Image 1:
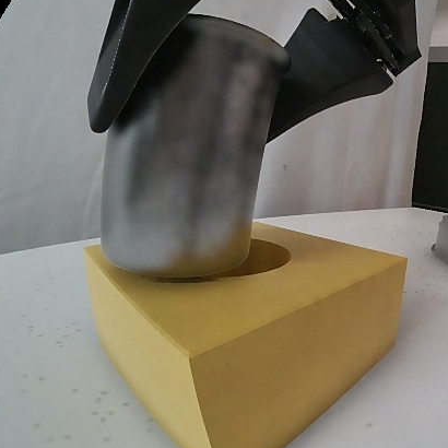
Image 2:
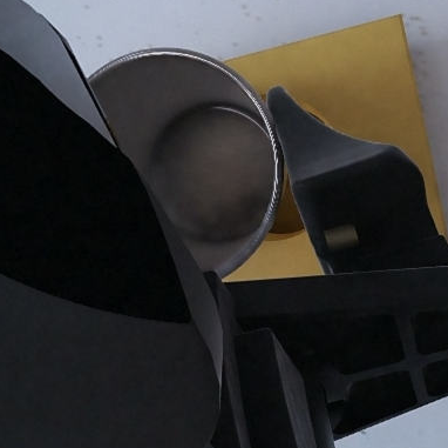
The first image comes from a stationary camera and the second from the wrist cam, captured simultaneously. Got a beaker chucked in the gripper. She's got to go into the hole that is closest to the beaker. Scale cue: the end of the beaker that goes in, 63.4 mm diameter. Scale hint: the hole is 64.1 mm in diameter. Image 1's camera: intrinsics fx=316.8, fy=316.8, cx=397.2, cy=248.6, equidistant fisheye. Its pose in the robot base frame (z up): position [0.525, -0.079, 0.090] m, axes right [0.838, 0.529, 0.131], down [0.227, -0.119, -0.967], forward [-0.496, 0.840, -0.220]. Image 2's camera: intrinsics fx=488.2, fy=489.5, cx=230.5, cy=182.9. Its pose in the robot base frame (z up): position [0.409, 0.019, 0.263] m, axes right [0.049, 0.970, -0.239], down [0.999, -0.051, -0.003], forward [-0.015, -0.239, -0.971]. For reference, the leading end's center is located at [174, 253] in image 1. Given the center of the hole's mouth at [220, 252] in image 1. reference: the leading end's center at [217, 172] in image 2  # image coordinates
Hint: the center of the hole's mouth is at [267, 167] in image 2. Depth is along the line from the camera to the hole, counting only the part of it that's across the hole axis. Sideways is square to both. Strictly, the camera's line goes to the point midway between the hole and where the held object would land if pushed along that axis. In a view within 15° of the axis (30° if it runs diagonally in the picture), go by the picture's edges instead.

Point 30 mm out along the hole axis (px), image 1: [223, 183]
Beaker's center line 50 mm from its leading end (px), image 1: [188, 125]
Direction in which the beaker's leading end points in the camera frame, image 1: [-0.19, 0.97, 0.18]
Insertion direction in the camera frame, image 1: [-0.13, 0.97, 0.22]
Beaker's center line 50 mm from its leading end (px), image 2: [187, 171]
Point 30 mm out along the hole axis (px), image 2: [254, 164]
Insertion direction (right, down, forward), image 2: [0.24, 0.00, 0.97]
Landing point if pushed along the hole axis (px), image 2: [218, 172]
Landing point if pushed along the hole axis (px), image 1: [175, 260]

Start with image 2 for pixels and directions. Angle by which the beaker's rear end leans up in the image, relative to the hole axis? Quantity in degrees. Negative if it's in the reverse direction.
-1

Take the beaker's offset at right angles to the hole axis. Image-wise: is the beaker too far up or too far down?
Too far down

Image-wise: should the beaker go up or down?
Up

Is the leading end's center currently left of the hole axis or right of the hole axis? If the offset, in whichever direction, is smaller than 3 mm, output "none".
Left

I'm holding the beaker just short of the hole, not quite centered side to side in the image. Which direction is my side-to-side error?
Leftward.

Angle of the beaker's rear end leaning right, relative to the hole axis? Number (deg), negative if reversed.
4

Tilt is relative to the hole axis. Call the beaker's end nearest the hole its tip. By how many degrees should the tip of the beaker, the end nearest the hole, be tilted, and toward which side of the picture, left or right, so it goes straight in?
4° to the right
